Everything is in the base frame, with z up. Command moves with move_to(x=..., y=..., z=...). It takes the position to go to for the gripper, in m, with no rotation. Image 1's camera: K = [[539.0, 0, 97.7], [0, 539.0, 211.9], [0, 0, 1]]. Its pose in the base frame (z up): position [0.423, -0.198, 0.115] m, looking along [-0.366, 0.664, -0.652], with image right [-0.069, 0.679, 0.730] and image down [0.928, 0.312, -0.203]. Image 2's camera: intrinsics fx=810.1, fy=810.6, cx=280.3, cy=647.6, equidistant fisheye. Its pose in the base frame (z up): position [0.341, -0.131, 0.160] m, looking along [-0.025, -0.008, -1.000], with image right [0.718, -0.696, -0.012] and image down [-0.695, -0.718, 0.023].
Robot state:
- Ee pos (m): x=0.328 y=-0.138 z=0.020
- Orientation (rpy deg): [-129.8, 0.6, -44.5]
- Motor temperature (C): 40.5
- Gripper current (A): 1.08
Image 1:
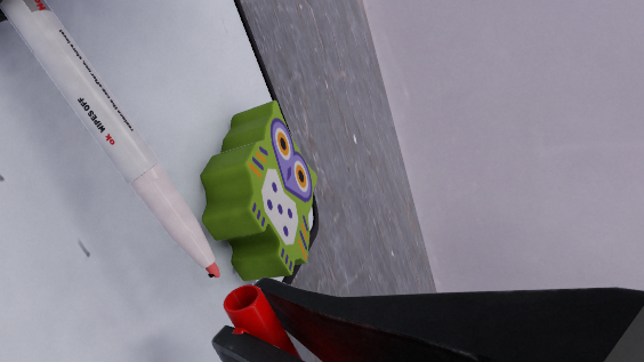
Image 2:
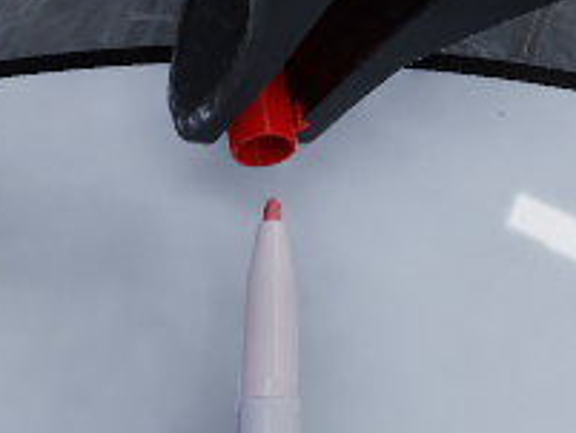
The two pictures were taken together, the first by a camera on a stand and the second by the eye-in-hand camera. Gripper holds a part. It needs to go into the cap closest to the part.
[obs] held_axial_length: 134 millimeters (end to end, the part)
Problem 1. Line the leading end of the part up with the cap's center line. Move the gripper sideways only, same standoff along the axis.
move_to(x=0.328, y=-0.138, z=0.023)

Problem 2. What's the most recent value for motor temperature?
40.5 C

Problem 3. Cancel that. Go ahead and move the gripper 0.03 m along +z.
move_to(x=0.328, y=-0.138, z=0.050)
